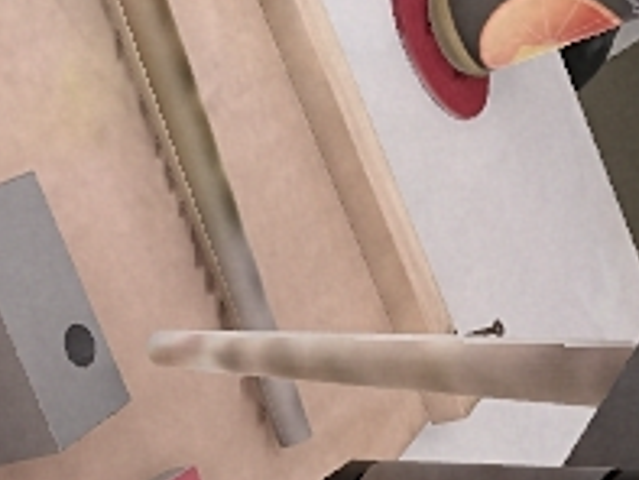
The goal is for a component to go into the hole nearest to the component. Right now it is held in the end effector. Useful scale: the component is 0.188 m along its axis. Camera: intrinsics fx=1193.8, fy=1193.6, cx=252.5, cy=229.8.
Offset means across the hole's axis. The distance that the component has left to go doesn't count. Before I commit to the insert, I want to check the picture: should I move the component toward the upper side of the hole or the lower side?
Move it toward the upper side in the picture.
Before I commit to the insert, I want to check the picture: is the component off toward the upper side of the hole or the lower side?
It's off toward the lower side in the picture.
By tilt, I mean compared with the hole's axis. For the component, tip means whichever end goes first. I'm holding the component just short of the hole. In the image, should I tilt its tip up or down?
Down
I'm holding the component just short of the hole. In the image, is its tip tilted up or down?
Up
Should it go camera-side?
Yes.
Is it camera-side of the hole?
No.
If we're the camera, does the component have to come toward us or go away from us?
toward us
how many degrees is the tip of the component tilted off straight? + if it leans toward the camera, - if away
-15°
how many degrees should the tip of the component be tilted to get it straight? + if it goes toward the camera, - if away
+15°
